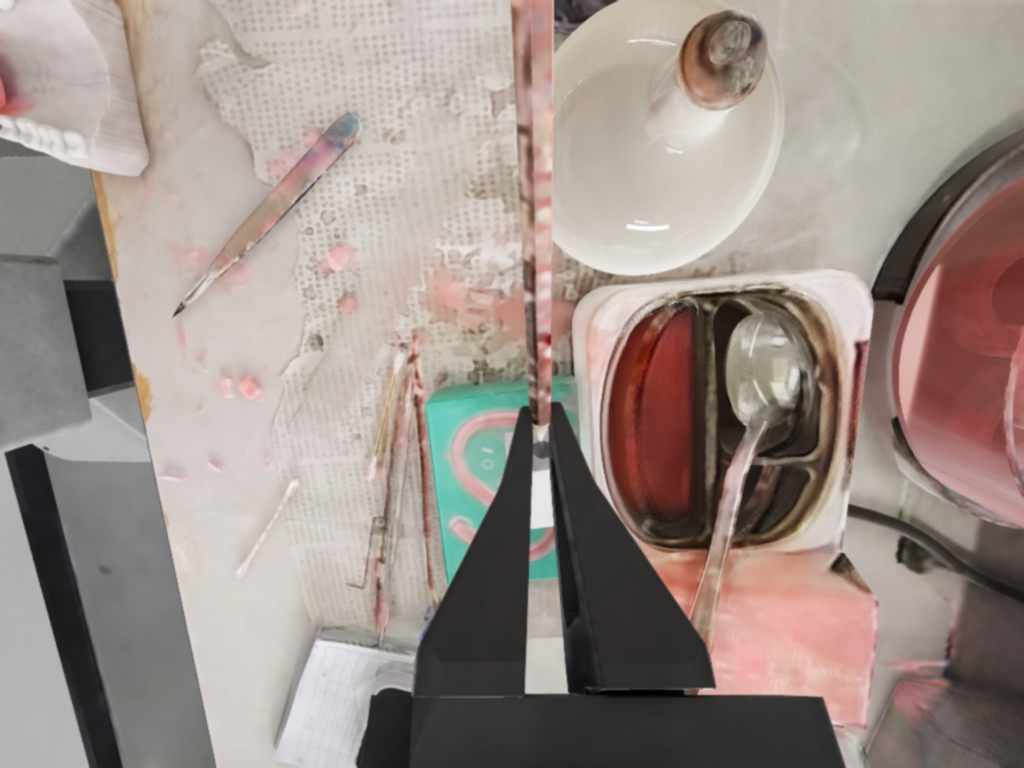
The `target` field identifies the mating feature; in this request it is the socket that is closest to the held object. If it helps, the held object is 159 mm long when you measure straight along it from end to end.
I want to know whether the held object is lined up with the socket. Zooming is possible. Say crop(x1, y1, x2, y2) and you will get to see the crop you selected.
crop(450, 360, 630, 540)
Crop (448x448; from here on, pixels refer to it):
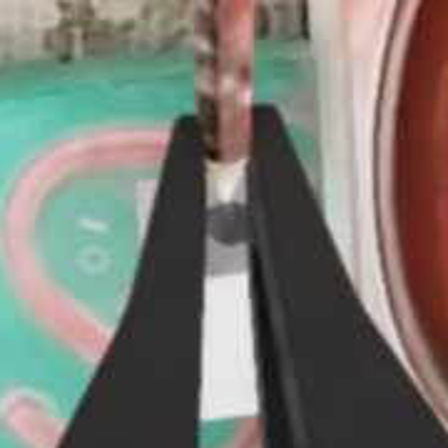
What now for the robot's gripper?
Swing the held object's tail end 2 degrees away from the viewer, pivoting on its leading end. Move the held object 0.6 mm to the right and 10.4 mm away from the viewer. Then push it straight in.
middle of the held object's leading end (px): (226, 201)
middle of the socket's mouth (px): (231, 223)
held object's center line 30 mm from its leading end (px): (223, 39)
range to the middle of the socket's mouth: 17.0 cm
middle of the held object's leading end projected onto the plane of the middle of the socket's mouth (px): (225, 278)
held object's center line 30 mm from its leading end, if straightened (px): (229, 33)
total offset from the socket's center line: 10.4 mm
